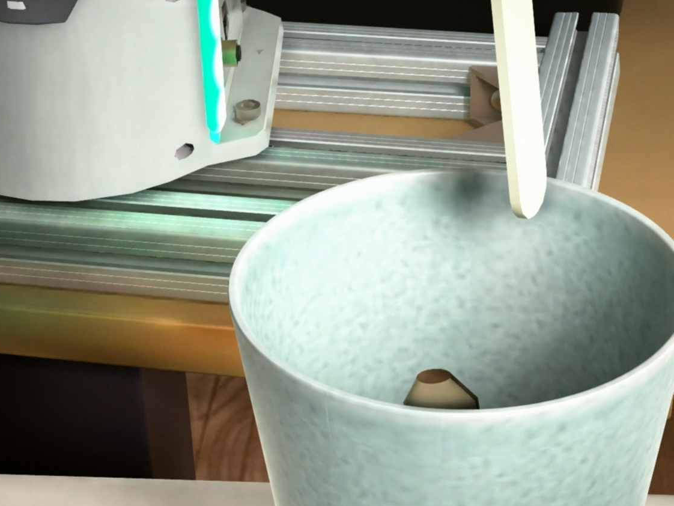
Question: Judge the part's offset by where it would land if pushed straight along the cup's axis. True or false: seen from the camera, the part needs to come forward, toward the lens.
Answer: True

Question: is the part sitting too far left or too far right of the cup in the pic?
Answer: too far right

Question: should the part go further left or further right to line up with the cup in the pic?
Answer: further left

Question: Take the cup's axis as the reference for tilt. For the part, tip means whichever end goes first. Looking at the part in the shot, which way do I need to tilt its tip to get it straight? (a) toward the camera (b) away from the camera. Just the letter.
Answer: b

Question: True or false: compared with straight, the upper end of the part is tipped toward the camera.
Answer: False

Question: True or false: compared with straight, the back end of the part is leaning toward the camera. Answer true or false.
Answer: false

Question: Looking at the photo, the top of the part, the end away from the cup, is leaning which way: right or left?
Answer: left

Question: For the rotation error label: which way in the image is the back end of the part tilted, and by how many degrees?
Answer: Left, 6°

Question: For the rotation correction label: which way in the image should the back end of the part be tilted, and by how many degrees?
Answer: Right, 6°
